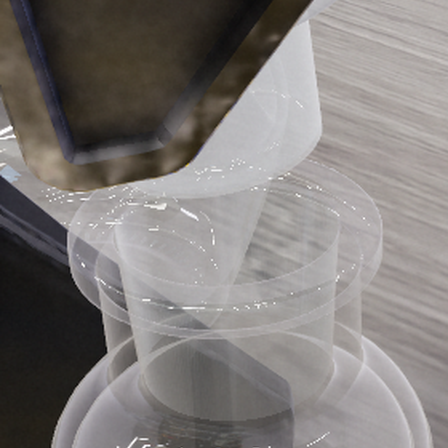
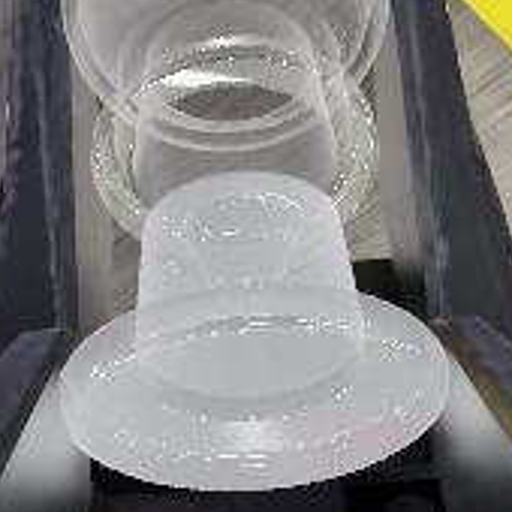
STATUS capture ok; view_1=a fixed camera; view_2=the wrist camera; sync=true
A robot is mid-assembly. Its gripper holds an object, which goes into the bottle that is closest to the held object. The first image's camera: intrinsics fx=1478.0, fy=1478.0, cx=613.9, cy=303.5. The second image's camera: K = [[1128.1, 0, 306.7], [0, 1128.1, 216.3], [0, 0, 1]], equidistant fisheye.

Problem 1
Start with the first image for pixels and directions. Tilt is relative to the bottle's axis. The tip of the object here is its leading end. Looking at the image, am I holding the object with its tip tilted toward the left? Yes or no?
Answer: No
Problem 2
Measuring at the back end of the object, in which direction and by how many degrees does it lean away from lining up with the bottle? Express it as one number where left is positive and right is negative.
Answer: +9°
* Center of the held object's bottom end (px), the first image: [219, 141]
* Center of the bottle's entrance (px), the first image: [226, 221]
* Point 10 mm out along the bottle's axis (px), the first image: [220, 139]
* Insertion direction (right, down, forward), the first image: [-0.08, 0.82, 0.57]
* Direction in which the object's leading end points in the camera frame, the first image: [0.07, 0.79, 0.61]
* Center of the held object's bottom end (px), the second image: [241, 231]
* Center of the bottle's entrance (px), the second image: [235, 169]
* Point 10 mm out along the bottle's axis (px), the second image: [240, 232]
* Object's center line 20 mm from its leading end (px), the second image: [254, 397]
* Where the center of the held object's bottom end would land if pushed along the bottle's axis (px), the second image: [237, 170]
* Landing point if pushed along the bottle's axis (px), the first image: [225, 222]
